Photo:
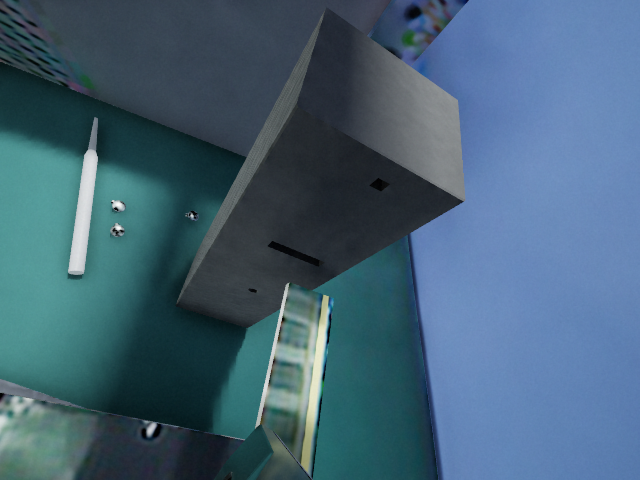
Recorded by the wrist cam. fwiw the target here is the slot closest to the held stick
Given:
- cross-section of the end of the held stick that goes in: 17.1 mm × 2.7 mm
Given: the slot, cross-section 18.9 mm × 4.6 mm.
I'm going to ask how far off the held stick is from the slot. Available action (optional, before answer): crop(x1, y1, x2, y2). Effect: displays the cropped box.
crop(90, 130, 440, 480)
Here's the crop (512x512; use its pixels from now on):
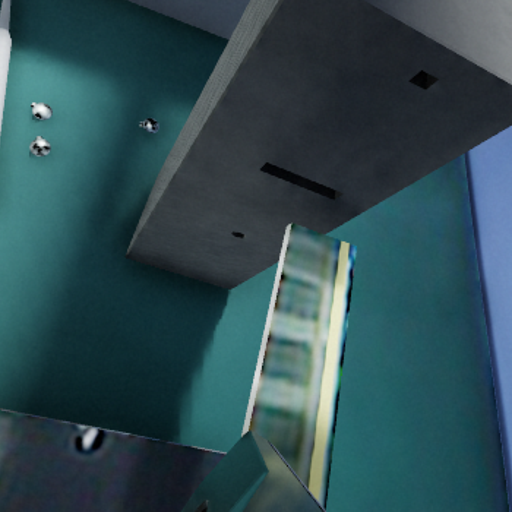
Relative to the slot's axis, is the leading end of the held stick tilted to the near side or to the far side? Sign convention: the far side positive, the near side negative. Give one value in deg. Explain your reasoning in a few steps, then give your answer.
If it were straight, the held stick would be seen about 68° from end-on
It's seen about 65° from end-on
Its back end leans 68 - 65 = 3° to the near side, so its leading end points to the far side
Final answer: 3
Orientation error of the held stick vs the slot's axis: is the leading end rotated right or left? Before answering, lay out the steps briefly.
Leading end at [322, 236]
30 mm back along its center line: [300, 376]
If it were straight, that would be at [295, 376]
The difference has a component of 4.1 px right
At about 5.12 px/mm, that's 4.1 / 5.12 = 0.8 mm
Its back end leans asin(0.8 / 30) = 2° that way, so its leading end points left
Final answer: Left
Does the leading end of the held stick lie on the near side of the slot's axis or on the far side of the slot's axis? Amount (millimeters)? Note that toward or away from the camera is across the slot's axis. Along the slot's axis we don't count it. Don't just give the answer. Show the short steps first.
Leading end at [322, 236], slot at [301, 182]
Gap along the axis ≈ 8.3 mm
Pushed straight in, it lands at [328, 203]
Its miss has a component of 16.1 px to the far side
Scale that way ≈ 1.96 px/mm
Offset = 16.1 / 1.96 = 8.2 mm
Final answer: Far side, 8.2 mm
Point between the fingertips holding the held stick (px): [295, 509]
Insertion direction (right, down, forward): [0.16, -0.84, 0.51]
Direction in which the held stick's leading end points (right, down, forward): [0.13, -0.82, 0.56]
